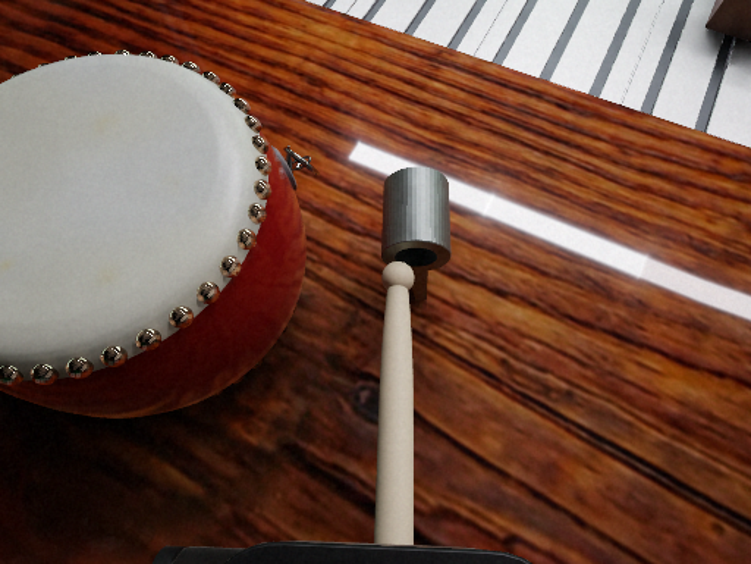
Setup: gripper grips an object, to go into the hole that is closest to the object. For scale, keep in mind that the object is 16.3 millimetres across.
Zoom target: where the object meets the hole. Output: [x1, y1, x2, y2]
[290, 210, 470, 390]
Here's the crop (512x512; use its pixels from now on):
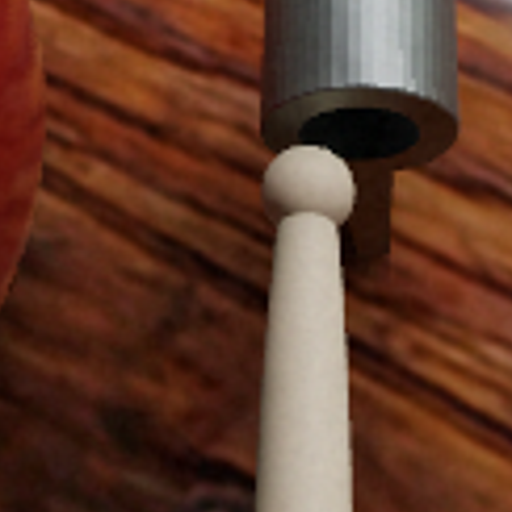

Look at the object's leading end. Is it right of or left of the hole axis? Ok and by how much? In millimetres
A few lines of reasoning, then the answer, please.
Leading end at (308, 152), hole at (359, 134)
Gap along the axis ≈ 4.7 mm
Pushed straight in, it lands at (308, 128)
Its miss has a component of 50.4 px left
Scale that way ≈ 5.62 px/mm
Offset = 50.4 / 5.62 = 9.0 mm
So: Left, 9.0 mm

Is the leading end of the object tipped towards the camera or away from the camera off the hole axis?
Away

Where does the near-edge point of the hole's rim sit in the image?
(360, 106)

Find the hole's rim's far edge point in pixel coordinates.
(357, 160)

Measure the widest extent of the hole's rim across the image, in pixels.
121 px

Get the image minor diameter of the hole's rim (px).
54 px

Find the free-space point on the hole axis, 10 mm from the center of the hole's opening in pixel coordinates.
(358, 185)

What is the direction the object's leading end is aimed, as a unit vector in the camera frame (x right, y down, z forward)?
[0.04, -0.88, 0.47]

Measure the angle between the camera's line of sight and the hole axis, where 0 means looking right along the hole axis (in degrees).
64 degrees

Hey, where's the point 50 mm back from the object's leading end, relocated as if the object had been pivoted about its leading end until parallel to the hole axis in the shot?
(303, 429)
